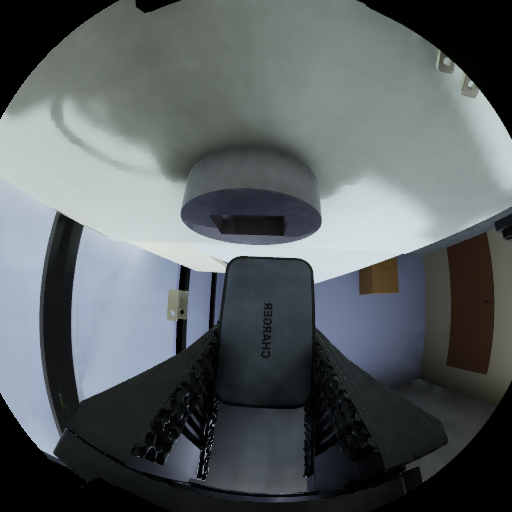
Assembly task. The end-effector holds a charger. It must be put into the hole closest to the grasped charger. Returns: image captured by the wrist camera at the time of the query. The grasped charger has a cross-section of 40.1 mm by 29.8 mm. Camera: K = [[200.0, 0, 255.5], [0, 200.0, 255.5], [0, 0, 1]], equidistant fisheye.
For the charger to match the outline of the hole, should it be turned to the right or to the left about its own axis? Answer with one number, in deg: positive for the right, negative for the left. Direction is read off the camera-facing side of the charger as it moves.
+1
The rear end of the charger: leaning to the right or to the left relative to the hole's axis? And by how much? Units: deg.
1 degree left
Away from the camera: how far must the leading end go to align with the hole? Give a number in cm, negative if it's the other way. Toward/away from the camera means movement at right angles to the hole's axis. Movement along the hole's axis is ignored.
+0.94
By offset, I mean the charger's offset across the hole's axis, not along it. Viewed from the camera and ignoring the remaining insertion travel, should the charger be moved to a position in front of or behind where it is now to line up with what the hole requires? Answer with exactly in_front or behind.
behind
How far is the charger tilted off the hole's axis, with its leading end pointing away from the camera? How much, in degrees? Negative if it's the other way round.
+15
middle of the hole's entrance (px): (250, 226)
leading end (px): (269, 269)
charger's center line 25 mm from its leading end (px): (267, 316)
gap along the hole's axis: 2.72 cm
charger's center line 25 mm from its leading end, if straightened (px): (267, 317)
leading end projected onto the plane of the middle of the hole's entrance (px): (270, 221)
